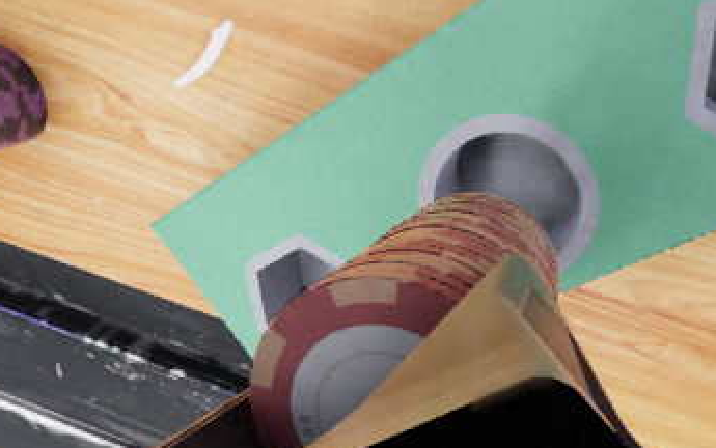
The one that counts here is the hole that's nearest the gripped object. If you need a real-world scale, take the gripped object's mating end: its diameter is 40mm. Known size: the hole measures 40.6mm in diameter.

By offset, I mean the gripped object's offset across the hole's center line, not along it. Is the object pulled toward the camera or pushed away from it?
pushed
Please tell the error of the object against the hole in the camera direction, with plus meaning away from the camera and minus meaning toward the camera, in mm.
+6.8 mm
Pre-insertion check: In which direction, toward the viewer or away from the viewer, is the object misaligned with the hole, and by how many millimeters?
Away from the viewer, 6.8 mm
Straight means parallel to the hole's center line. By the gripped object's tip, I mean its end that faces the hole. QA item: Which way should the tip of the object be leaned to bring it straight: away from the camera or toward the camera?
The tip should be leaned 10° toward the camera.
